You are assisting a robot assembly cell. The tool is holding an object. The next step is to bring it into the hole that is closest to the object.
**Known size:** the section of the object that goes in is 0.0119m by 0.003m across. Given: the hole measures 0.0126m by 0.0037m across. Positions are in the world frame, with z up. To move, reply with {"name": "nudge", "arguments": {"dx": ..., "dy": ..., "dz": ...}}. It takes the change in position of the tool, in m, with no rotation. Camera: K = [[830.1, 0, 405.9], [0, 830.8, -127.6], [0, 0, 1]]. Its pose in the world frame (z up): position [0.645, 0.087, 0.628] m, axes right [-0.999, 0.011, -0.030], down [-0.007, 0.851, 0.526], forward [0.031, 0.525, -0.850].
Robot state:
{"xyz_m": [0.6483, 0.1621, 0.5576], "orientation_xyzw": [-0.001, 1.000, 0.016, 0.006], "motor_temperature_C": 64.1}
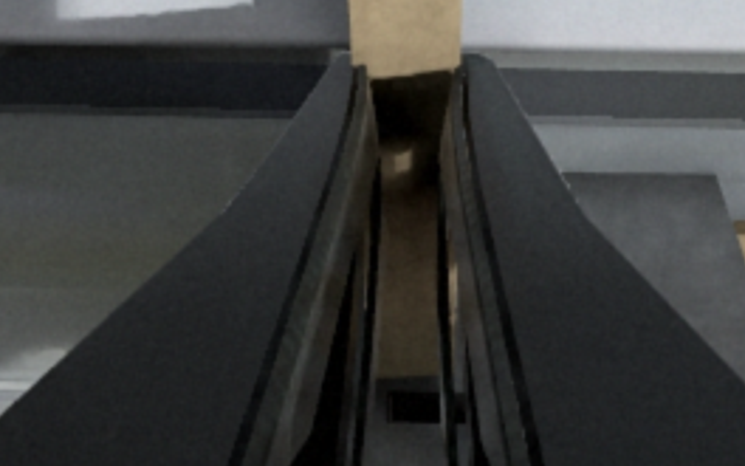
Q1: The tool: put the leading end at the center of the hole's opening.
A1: {"name": "nudge", "arguments": {"dx": -0.0034, "dy": 0.0026, "dz": 0.0036}}
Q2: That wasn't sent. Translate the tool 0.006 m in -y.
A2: {"name": "nudge", "arguments": {"dx": 0.0000, "dy": -0.0060, "dz": 0.0000}}
